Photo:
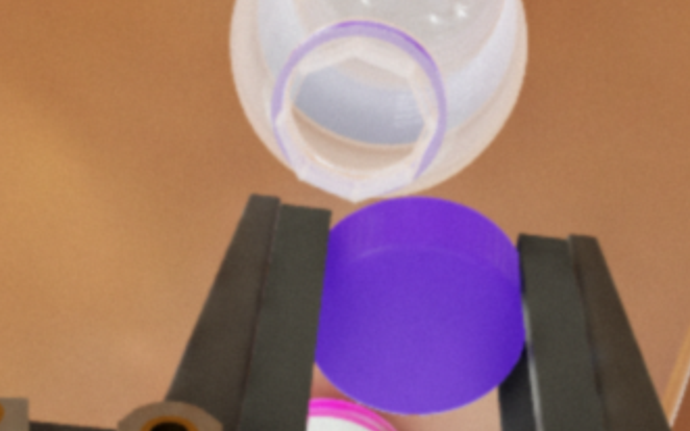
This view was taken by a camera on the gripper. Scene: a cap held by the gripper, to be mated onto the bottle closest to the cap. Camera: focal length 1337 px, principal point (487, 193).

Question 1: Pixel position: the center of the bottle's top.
(355, 126)

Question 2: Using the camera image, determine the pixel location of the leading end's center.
(416, 286)

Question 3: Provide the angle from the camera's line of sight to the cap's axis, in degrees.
37

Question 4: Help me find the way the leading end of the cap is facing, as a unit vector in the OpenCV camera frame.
[-0.03, -0.54, 0.84]

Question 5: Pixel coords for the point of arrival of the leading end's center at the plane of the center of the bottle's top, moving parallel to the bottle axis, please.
(423, 213)

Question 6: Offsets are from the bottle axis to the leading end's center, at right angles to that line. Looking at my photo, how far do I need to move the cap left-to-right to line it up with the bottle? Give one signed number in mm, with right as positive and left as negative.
-14.2 mm

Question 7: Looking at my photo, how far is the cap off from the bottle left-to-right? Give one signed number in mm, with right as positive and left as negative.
+14.2 mm

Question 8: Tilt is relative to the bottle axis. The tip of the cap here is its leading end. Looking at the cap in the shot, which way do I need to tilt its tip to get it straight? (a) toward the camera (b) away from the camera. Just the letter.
b

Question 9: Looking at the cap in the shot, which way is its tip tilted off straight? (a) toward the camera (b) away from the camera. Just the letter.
a

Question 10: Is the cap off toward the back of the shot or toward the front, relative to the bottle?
Toward the back

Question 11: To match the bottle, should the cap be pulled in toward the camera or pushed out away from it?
Pulled in

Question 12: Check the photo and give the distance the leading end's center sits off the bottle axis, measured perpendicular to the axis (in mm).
19.5
